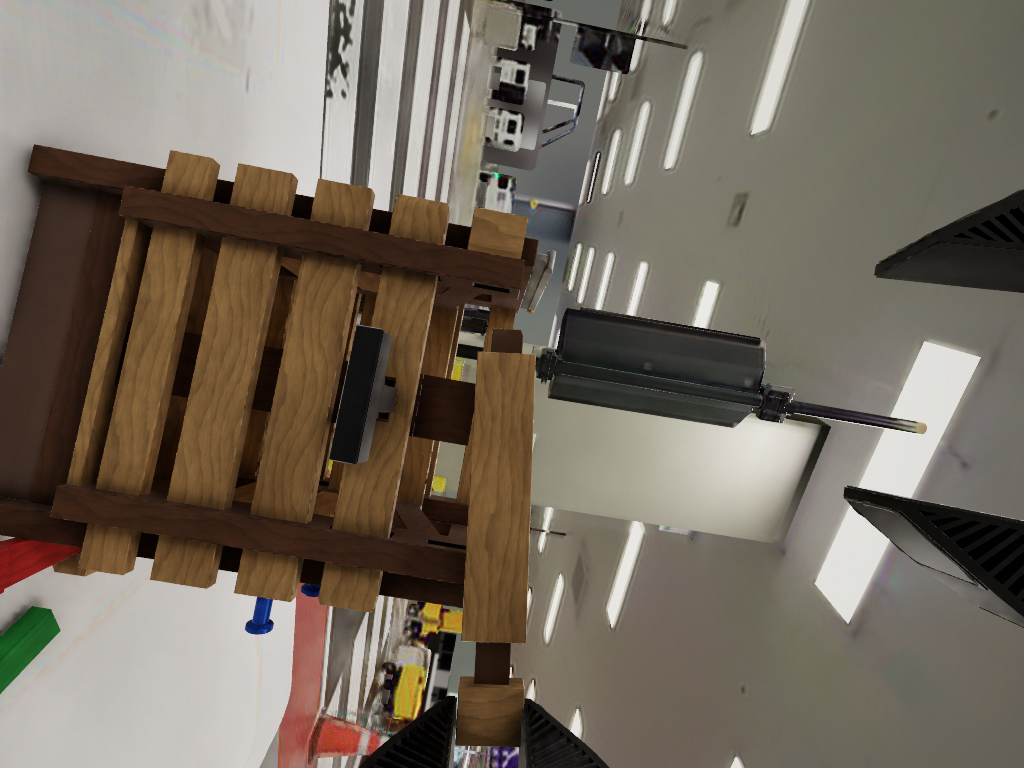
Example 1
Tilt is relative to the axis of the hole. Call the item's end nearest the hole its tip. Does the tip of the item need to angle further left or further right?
Further right
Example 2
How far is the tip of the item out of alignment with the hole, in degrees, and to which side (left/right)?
7 degrees, left
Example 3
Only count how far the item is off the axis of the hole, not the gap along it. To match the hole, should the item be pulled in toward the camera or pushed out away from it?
Pushed out
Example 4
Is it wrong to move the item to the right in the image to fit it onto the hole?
Yes
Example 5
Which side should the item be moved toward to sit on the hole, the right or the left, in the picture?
left
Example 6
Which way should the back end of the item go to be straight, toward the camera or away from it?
Away from the camera, by 8°.
